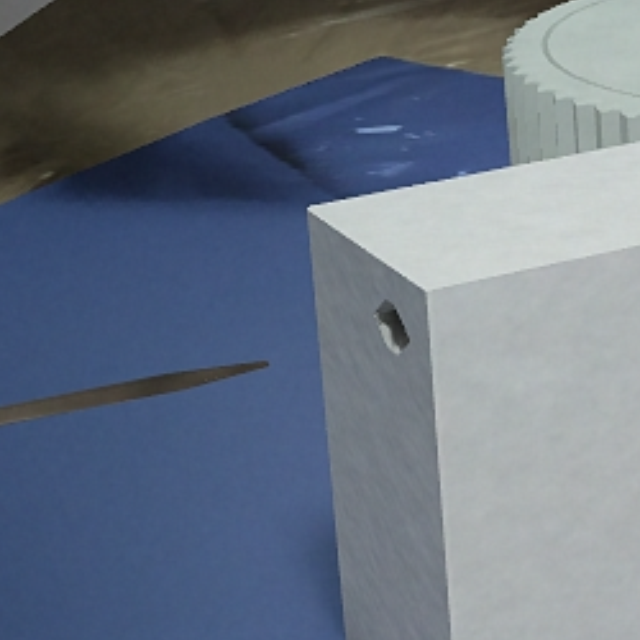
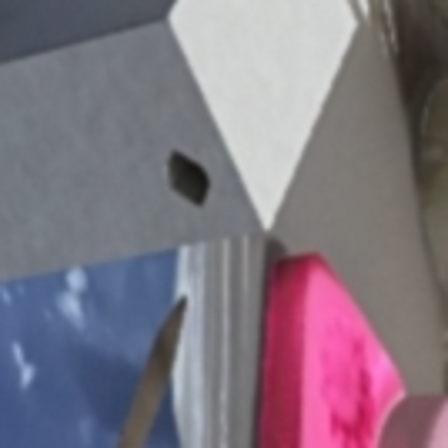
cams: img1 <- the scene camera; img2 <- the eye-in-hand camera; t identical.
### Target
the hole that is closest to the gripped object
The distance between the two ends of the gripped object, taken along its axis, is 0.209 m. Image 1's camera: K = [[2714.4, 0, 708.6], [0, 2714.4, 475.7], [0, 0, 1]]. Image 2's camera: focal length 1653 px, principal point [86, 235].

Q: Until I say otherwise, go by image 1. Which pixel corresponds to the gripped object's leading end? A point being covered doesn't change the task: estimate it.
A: [267, 363]

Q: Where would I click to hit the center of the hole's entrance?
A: [392, 327]

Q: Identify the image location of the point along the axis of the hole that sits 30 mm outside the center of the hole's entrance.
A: [125, 386]

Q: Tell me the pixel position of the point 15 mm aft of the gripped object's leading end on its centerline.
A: [129, 391]

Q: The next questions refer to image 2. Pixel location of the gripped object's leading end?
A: [185, 297]

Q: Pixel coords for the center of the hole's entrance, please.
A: [187, 178]

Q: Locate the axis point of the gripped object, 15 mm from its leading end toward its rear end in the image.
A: [155, 377]

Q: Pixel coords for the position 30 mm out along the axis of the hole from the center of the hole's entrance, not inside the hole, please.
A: [115, 319]

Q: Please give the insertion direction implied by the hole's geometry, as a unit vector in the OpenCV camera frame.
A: [0.32, -0.57, 0.76]

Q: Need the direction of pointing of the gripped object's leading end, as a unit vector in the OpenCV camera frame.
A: [0.27, -0.60, 0.76]

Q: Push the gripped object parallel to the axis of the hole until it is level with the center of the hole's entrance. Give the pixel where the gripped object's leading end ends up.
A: [221, 219]

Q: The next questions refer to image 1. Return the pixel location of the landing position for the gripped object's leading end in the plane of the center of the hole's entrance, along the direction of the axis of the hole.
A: [417, 330]

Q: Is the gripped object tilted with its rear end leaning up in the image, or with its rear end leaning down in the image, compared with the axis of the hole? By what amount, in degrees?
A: 1° up

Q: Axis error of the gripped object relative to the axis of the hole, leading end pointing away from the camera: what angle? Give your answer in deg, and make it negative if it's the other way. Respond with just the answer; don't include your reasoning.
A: 3

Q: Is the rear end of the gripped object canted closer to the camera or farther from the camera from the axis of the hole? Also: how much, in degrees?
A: 3° closer

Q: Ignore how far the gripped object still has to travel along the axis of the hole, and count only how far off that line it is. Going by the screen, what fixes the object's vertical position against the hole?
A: Bring it higher

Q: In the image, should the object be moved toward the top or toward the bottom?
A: Top

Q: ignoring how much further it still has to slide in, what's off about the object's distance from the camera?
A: it's too close

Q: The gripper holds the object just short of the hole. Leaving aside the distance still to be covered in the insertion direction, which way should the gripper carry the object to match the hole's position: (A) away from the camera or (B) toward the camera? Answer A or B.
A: A
